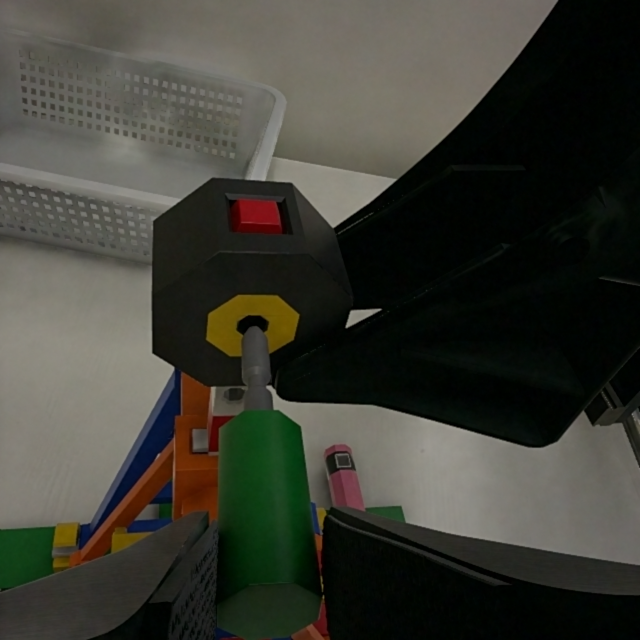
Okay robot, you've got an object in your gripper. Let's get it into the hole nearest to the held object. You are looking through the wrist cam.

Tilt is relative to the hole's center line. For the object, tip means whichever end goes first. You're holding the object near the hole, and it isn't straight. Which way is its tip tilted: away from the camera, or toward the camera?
away
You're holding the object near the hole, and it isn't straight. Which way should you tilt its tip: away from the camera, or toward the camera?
toward
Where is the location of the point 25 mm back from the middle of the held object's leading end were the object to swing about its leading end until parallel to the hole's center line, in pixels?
(266, 421)
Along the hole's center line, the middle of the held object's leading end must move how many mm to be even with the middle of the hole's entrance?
7.2 mm
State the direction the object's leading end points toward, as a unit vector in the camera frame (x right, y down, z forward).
[-0.12, -0.59, 0.80]
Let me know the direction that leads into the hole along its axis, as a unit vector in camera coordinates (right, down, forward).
[-0.18, -0.73, 0.66]
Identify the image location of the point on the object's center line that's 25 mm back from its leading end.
(258, 406)
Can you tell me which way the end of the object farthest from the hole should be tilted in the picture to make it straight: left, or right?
Right
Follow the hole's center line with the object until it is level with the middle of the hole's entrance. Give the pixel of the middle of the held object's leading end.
(250, 308)
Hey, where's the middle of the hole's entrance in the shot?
(252, 326)
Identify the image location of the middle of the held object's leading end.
(254, 330)
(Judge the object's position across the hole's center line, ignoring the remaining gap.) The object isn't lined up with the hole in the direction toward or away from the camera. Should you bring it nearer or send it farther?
Farther
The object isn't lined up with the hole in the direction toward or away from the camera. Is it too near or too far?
Too near
